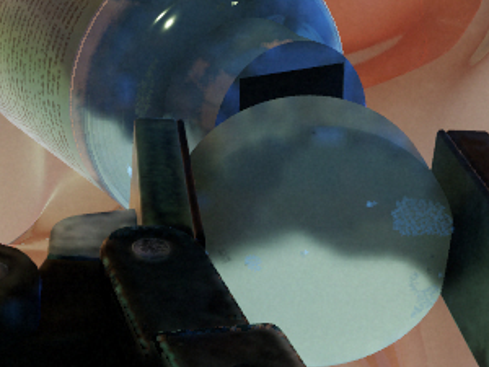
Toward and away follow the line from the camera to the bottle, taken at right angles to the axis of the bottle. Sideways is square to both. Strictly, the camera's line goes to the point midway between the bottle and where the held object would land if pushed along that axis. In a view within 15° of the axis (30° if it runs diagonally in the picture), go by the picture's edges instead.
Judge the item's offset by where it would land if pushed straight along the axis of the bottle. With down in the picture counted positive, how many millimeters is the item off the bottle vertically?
11.6 mm
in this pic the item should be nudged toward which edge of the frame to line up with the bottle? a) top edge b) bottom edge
a
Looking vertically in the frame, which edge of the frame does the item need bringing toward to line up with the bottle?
The top edge
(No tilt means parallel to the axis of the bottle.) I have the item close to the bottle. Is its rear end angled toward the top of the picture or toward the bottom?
Bottom
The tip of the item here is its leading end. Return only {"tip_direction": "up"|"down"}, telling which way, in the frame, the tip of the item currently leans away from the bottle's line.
{"tip_direction": "up"}
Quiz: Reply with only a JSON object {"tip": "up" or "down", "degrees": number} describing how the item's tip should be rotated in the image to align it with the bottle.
{"tip": "down", "degrees": 18.6}
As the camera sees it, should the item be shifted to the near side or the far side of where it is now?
the far side
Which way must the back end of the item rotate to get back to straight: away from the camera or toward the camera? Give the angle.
Away from the camera, 18.7°
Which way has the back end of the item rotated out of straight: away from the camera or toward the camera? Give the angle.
Toward the camera, 18.7°
